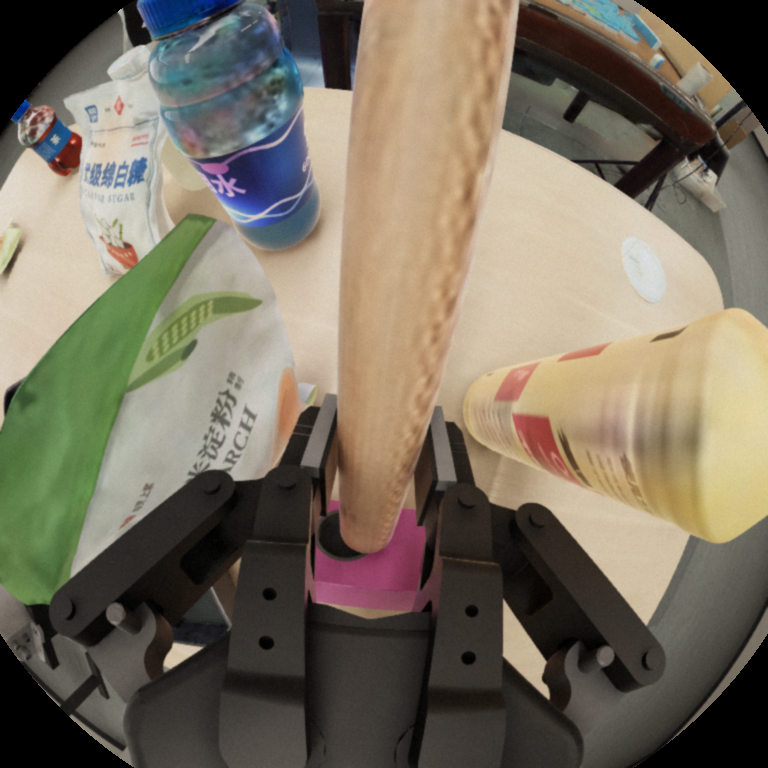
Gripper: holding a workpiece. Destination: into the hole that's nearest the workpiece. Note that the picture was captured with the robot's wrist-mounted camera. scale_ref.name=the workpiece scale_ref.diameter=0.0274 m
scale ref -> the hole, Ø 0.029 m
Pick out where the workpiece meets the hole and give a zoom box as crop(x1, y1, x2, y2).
crop(200, 360, 450, 610)
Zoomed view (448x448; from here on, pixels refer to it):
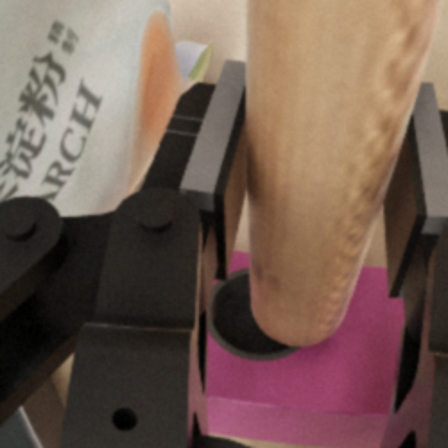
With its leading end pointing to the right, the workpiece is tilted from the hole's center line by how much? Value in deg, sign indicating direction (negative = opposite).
1
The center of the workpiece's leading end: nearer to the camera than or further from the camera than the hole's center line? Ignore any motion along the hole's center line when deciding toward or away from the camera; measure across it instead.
further
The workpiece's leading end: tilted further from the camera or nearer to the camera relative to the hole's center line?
further
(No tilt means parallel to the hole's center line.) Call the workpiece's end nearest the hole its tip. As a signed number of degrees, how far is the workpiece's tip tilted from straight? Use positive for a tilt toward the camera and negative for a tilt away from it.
-10°
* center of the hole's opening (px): [260, 311]
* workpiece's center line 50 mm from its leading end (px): [311, 218]
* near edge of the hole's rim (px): [254, 354]
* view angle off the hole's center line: 31 degrees
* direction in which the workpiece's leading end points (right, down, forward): [-0.10, 0.75, 0.66]
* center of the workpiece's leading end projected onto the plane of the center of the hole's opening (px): [297, 312]
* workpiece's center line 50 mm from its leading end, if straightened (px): [315, 188]
